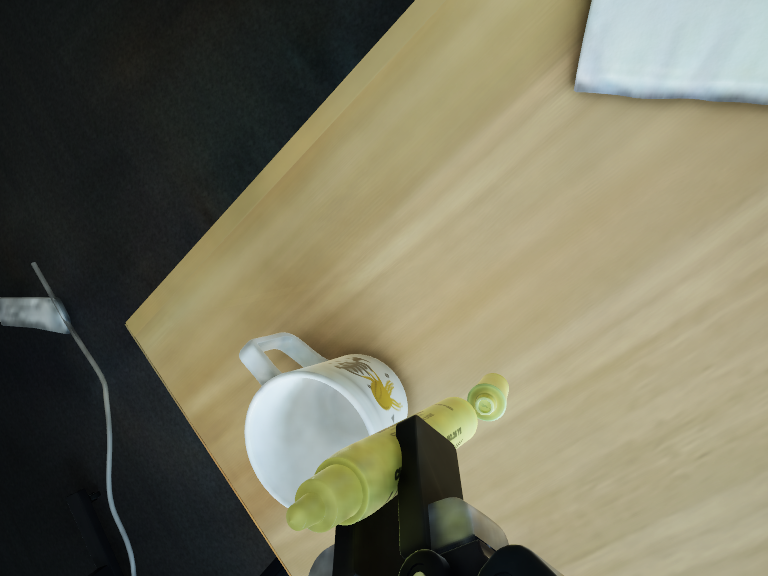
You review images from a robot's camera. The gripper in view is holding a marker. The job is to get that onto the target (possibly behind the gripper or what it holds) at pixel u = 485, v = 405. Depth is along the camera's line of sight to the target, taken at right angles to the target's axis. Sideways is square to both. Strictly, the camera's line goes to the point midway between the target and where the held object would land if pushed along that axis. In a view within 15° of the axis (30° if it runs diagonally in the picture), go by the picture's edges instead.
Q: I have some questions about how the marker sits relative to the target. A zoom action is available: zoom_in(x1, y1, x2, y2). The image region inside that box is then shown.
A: zoom_in(420, 350, 550, 480)
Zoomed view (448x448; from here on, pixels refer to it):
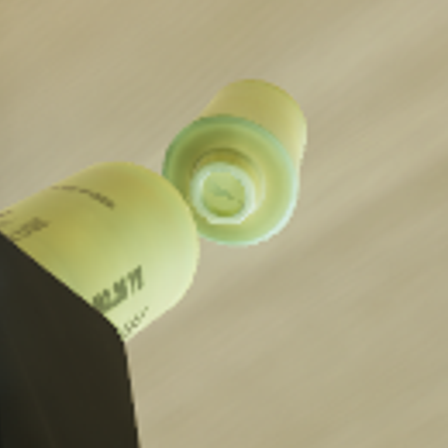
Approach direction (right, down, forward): [0.36, -0.11, 0.93]
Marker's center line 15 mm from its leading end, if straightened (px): [95, 287]
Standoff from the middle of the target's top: 34.0 mm
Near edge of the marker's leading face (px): [163, 172]
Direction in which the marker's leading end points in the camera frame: [0.44, 0.06, 0.90]
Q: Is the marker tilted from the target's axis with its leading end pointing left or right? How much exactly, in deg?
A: 9° right
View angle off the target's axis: 22°
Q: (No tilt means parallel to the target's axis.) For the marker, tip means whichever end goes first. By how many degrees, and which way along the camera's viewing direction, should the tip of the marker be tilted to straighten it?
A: 6° toward the camera
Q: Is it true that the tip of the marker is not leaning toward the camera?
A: Yes
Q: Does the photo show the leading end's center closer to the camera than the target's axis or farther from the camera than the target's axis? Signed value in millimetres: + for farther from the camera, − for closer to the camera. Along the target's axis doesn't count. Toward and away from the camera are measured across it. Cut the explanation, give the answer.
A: -2.1
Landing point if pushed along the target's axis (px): [181, 147]
